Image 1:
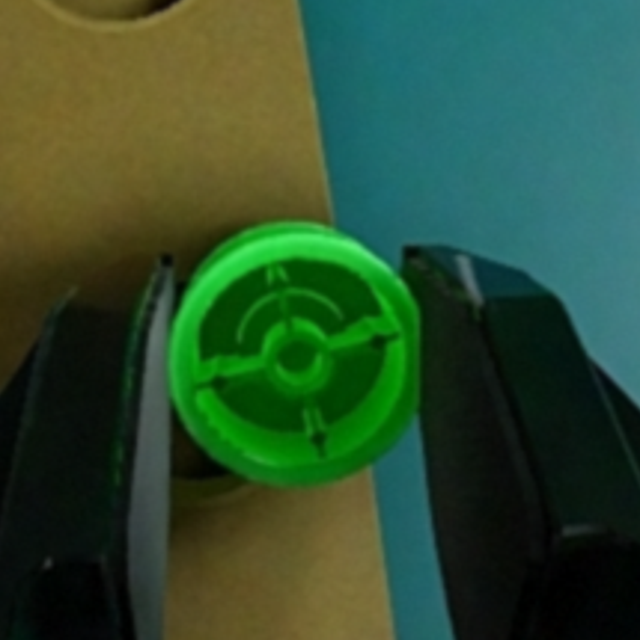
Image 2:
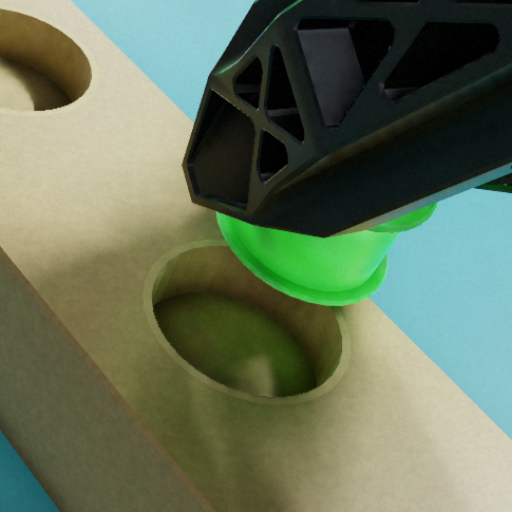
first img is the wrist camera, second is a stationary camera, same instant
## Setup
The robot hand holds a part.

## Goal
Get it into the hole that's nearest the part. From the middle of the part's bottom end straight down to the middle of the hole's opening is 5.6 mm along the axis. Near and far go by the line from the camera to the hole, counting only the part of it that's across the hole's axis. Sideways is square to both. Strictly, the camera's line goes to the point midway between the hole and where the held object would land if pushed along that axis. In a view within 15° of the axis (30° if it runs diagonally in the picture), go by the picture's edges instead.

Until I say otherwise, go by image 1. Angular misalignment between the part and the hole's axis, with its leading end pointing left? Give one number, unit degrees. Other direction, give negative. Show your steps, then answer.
Leading end at (291, 334)
10 mm back along its center line: (295, 352)
If it were straight, that would be at (294, 344)
The difference has a component of 1.9 px right
At about 9.46 px/mm, that's 1.9 / 9.46 = 0.2 mm
Its back end leans asin(0.2 / 10) = 1° that way, so its leading end points left
Answer: 1
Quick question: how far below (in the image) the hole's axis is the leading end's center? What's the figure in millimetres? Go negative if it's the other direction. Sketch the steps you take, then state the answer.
Leading end at (291, 334), hole at (188, 392)
Gap along the axis ≈ 5.6 mm
Pushed straight in, it lands at (289, 329)
Its miss has a component of 63.1 px up in the image
Scale that way ≈ 8.08 px/mm
Offset = 63.1 / 8.08 = 7.8 mm
Answer: -7.8
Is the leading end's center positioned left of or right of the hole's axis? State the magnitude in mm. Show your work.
Leading end at (291, 334), hole at (188, 392)
Gap along the axis ≈ 5.6 mm
Pushed straight in, it lands at (289, 329)
Its miss has a component of 101.0 px right
Scale that way ≈ 8.22 px/mm
Offset = 101.0 / 8.22 = 12.3 mm
Answer: right, 12.3 mm
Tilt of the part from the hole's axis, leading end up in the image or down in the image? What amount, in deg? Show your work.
Leading end at (291, 334)
10 mm back along its center line: (295, 352)
If it were straight, that would be at (294, 344)
The difference has a component of 7.6 px down in the image
At about 9.32 px/mm, that's 7.6 / 9.32 = 0.8 mm
Its back end leans asin(0.8 / 10) = 5° that way, so its leading end points up in the image
Answer: up, 5°
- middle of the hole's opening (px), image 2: (248, 316)
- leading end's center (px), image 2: (301, 233)
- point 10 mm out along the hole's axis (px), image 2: (273, 265)
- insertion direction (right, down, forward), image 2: [-0.30, 0.74, 0.60]
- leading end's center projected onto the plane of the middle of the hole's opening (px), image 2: (287, 261)
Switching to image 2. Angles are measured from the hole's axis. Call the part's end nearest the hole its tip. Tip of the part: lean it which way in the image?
Right
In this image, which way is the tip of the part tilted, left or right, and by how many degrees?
Left, 4 degrees
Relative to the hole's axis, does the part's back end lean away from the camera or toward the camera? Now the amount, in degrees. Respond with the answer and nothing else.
toward, 2°
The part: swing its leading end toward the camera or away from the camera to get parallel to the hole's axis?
toward
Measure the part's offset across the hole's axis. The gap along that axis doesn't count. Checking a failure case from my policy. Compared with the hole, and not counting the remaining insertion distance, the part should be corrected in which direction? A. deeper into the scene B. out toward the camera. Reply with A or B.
B
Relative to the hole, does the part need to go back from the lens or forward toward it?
Forward toward the lens, 14.5 mm.
